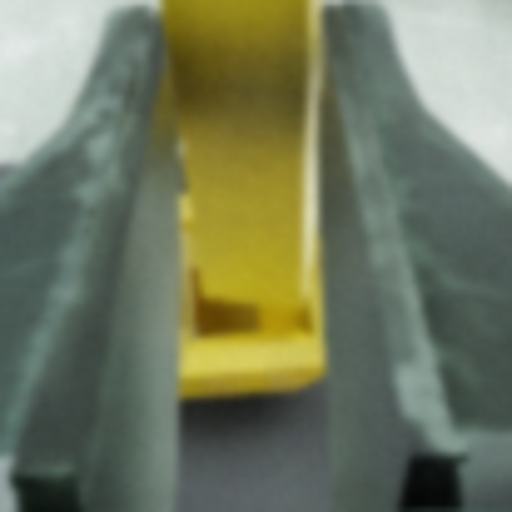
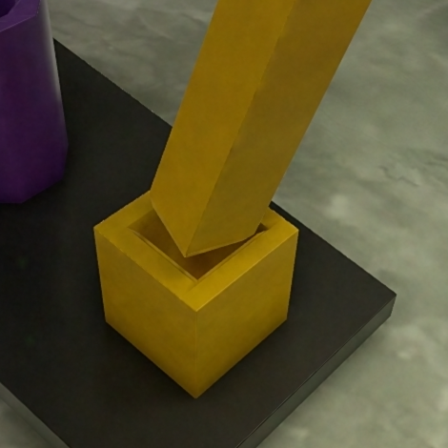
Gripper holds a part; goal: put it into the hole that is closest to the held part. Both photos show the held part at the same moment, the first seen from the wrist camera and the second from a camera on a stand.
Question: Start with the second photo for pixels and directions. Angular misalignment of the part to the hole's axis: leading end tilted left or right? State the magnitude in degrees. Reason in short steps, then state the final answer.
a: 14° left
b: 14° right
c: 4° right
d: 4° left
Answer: Leading end at (198, 223)
30 mm back along its center line: (248, 106)
If it were straight, that would be at (199, 99)
The difference has a component of 49.7 px right
At about 6.62 px/mm, that's 49.7 / 6.62 = 7.5 mm
Its rear end leans asin(7.5 / 30) = 14° that way, so its leading end points left
So: a
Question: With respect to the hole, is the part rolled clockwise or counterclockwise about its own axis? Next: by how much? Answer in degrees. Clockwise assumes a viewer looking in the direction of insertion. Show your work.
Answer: Across its leading end, its midline runs from (180, 196) to (216, 251)
Matched to the hole, that would run from (173, 199) to (223, 248)
So it's rolled about 15° clockwise
So: clockwise, 15°
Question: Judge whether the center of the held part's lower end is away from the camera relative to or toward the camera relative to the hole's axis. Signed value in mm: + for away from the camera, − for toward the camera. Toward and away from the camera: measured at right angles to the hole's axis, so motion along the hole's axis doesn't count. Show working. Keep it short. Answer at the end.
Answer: The second photo: leading end at (198, 223), hole at (198, 228)
The first photo: leading end at (260, 263), hole at (245, 279)
Let g be the gap along the axis, d the offset away from the second photo's camera, and s the offset to the right in the second photo
s ≈ -0.1 mm
In the second photo it looks 0.8 mm out along the axis: 0.63 g + 0.78 d = 0.8
In the first photo it looks 3.1 mm out along the axis: 0.24 g - 0.96 d - 0.1 s = 3.1
Solving: g = 4.0 mm, d = -2.2 mm
So: -2.2
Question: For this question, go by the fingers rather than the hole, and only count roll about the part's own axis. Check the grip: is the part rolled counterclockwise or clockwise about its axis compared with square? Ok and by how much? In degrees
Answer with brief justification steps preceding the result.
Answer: Across its leading end, its midline runs from (180, 196) to (216, 251)
Square in the fingers, that would run from (175, 198) to (221, 249)
So it's rolled about 10° clockwise
So: clockwise, 10°
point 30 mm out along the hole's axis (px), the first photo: (286, 238)
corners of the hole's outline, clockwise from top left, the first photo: (181, 224), (297, 217), (310, 335), (191, 344)
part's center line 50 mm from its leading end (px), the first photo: (253, 113)
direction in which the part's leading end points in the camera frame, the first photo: [0.03, 0.45, 0.89]
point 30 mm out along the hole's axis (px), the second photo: (199, 108)
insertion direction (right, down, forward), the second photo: [-0.19, 0.66, 0.73]
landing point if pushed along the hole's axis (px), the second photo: (198, 237)
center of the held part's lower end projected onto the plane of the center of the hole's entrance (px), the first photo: (255, 268)
